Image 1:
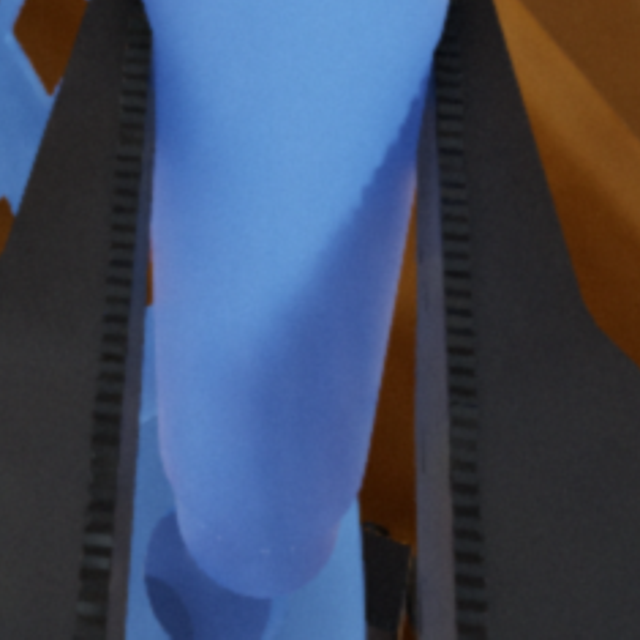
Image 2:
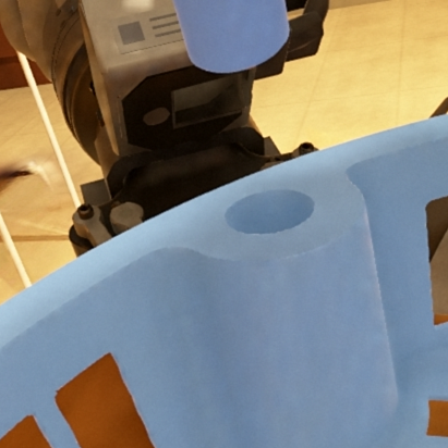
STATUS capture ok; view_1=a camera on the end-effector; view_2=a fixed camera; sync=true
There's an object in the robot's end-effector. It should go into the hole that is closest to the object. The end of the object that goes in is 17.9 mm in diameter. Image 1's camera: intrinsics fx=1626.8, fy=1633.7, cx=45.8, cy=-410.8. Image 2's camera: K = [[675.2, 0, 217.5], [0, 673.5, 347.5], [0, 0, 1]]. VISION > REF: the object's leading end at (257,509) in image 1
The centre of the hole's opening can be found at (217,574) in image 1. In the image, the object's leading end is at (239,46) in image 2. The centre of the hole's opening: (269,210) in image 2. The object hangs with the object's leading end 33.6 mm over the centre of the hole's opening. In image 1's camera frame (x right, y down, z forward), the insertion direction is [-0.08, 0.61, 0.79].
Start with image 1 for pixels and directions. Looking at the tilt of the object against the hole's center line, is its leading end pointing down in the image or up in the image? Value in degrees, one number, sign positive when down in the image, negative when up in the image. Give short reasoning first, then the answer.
Leading end at (257,509)
50 mm back along its center line: (270,305)
If it were straight, that would be at (364,413)
The difference has a component of 110.4 px up in the image
At about 12.26 px/mm, that's 110.4 / 12.26 = 9.0 mm
Its back end leans asin(9.0 / 50) = 10° that way, so its leading end points down in the image
Answer: 10
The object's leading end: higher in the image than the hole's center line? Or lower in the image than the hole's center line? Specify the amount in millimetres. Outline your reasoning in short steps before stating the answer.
Leading end at (257,509), hole at (217,574)
Gap along the axis ≈ 33.6 mm
Pushed straight in, it lands at (207,554)
Its miss has a component of 20.1 px up in the image
Scale that way ≈ 9.16 px/mm
Offset = 20.1 / 9.16 = 2.2 mm
Answer: higher, 2.2 mm
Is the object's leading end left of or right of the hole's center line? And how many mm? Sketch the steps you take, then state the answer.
Leading end at (257,509), hole at (217,574)
Gap along the axis ≈ 33.6 mm
Pushed straight in, it lands at (207,554)
Its miss has a component of 9.0 px left
Scale that way ≈ 7.79 px/mm
Offset = 9.0 / 7.79 = 1.2 mm
Answer: left, 1.2 mm
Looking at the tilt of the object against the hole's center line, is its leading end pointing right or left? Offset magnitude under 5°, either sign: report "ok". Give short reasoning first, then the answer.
Leading end at (257,509)
50 mm back along its center line: (270,305)
If it were straight, that would be at (364,413)
The difference has a component of 80.2 px left
At about 11.11 px/mm, that's 80.2 / 11.11 = 7.2 mm
Its back end leans asin(7.2 / 50) = 8° that way, so its leading end points right
Answer: right
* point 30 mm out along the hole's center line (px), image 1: (262,537)
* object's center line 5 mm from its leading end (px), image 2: (233,18)
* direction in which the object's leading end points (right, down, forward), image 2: [0.24, 0.60, 0.76]
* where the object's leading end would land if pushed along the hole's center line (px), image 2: (264,216)
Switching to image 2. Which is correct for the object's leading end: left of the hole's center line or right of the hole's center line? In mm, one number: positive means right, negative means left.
-1.2
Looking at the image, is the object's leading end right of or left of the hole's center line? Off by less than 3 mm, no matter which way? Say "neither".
neither
